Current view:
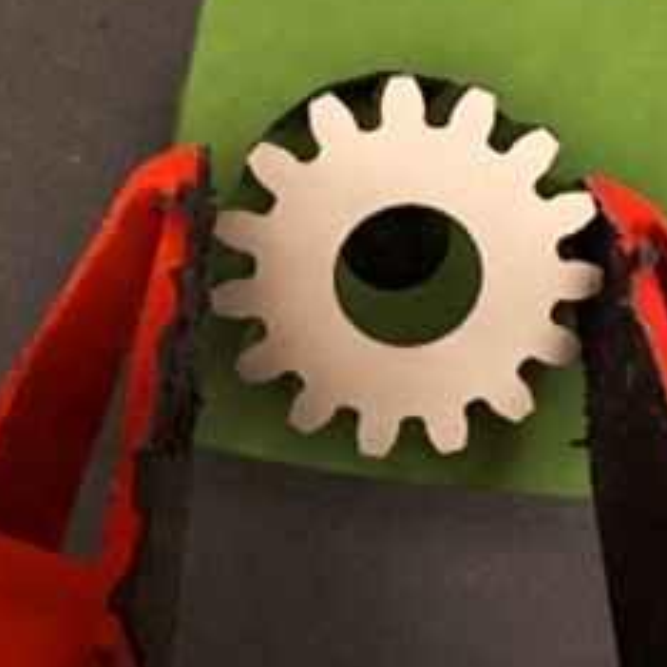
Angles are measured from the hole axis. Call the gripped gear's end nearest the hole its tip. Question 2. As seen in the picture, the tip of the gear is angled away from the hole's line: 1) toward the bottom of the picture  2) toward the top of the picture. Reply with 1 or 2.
2
